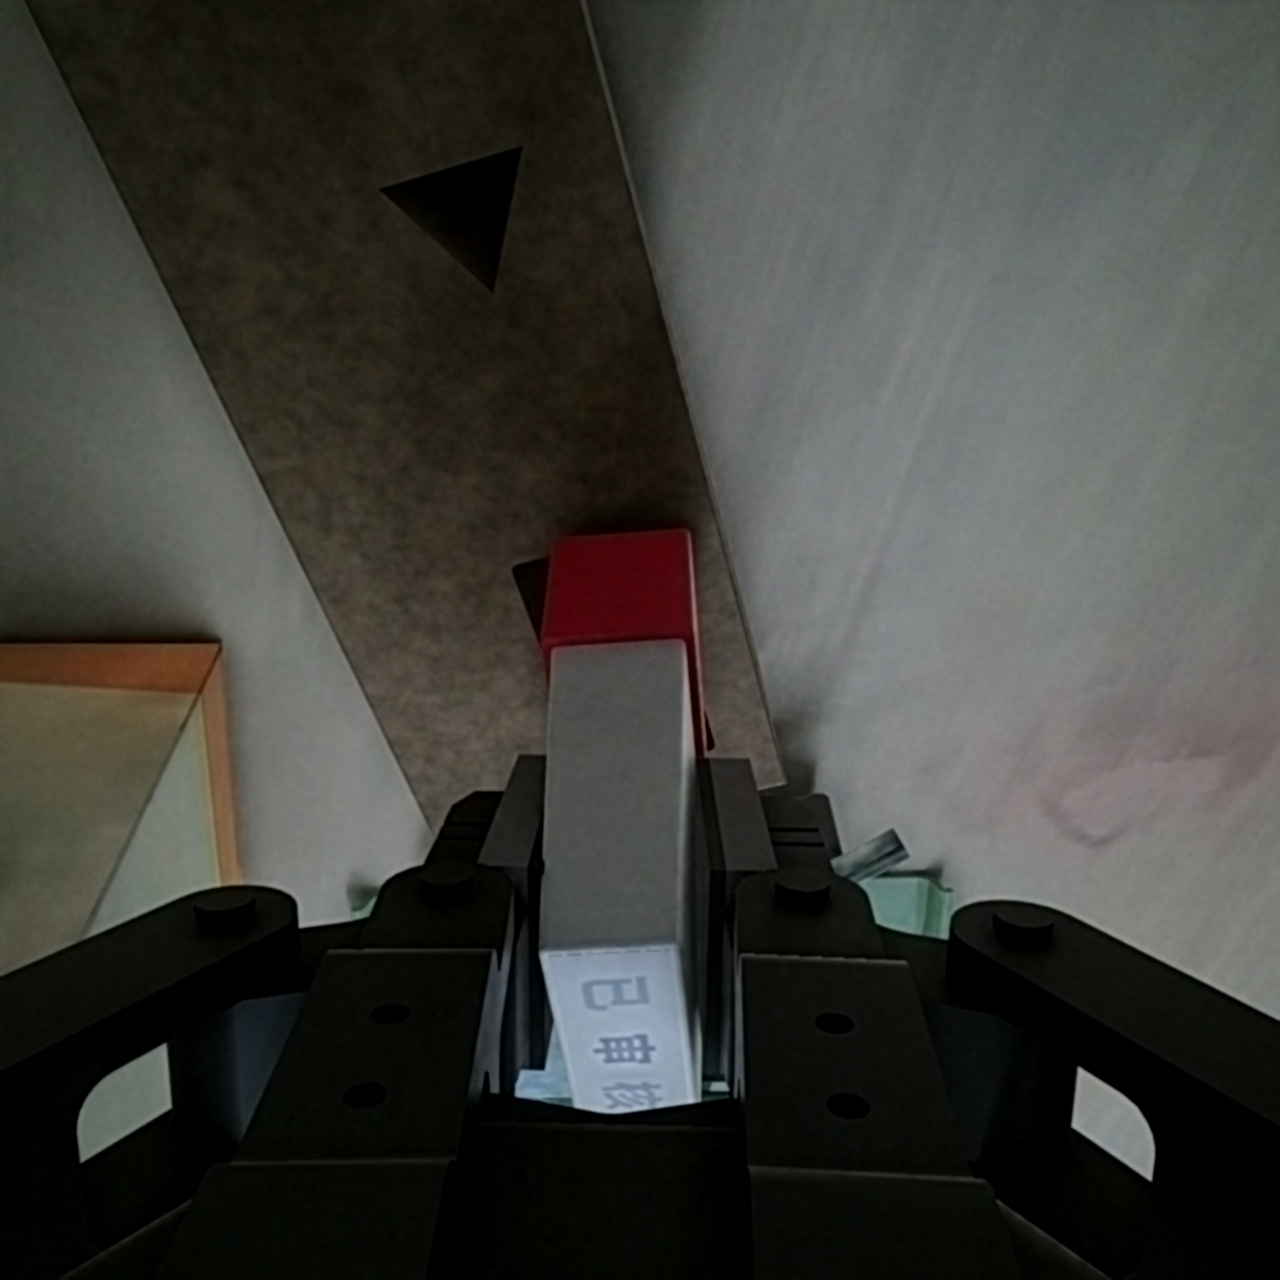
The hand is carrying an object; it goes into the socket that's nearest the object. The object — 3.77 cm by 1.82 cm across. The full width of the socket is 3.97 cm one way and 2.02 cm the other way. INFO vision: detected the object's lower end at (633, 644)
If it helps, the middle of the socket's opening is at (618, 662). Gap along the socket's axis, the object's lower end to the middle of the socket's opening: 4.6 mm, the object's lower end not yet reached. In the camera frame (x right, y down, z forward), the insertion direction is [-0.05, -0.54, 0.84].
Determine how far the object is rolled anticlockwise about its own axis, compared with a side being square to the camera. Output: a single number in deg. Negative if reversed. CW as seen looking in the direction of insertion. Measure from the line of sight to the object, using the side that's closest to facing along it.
6
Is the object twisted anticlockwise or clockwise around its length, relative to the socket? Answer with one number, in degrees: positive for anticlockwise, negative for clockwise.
-10
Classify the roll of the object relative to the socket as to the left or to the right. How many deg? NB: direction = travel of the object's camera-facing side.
Right, 10°
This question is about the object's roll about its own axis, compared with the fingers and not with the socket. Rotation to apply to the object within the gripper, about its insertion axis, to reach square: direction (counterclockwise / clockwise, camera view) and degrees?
clockwise, 6°
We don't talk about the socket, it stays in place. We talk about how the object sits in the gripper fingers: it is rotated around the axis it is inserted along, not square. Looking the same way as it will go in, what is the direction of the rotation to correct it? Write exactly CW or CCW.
CW
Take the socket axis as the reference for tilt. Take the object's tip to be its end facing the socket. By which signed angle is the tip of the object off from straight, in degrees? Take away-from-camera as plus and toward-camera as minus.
-5°
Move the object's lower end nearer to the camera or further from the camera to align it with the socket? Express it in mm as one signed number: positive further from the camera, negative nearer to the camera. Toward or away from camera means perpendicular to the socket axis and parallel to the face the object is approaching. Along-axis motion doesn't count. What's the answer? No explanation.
6.0
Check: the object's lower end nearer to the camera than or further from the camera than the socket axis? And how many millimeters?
Nearer, 6.0 mm
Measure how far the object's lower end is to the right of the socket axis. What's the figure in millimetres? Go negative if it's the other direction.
2.4
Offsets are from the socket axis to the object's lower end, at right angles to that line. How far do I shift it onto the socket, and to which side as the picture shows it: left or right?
2.4 mm to the left
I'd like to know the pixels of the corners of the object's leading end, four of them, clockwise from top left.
(551, 536), (689, 526), (706, 739), (585, 746)
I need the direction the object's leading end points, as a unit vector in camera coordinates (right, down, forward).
[0.01, -0.62, 0.79]
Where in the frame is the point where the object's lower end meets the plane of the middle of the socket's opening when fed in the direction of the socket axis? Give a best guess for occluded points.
(632, 626)
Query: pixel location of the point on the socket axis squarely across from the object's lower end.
(619, 680)
